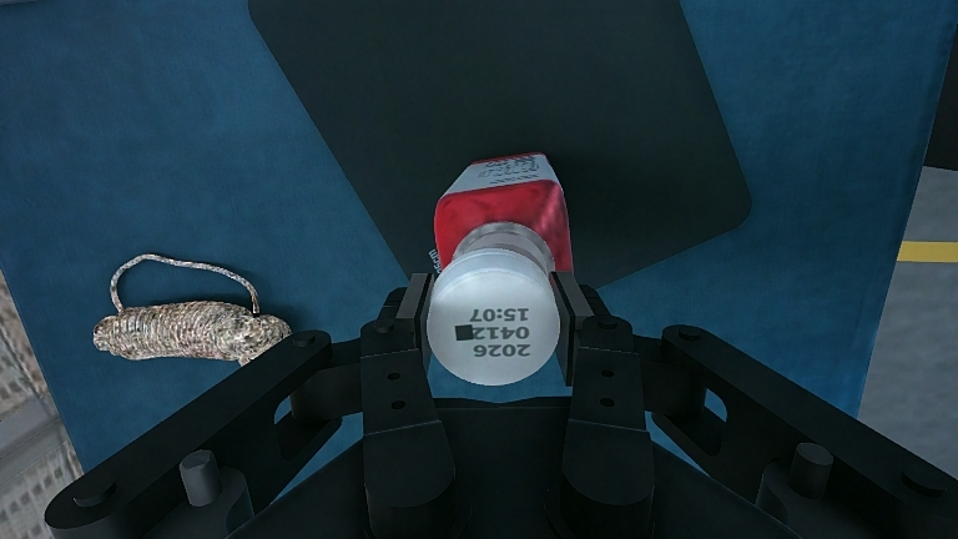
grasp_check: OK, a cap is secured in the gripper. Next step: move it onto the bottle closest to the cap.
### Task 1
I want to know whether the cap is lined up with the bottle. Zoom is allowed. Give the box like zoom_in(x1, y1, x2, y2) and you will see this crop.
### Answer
zoom_in(390, 220, 600, 430)
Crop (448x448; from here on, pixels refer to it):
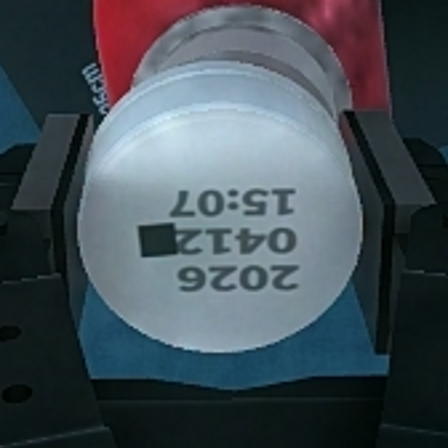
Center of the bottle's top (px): (235, 149)
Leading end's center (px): (217, 183)
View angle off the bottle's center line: 22°
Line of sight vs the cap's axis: 27°
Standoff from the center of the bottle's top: 12.2 mm
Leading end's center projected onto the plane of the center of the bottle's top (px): (222, 153)

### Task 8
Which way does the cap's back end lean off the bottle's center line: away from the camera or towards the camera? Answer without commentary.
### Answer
Away

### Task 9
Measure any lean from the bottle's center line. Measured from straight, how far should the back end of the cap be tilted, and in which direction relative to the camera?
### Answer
3°, toward the camera

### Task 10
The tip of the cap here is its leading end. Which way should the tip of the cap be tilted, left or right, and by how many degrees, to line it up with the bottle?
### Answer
Right, 6 degrees

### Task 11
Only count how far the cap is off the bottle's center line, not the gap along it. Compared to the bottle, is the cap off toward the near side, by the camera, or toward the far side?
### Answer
Toward the far side, 1.1 mm.

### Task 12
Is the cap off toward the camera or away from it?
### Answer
away
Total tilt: 6°
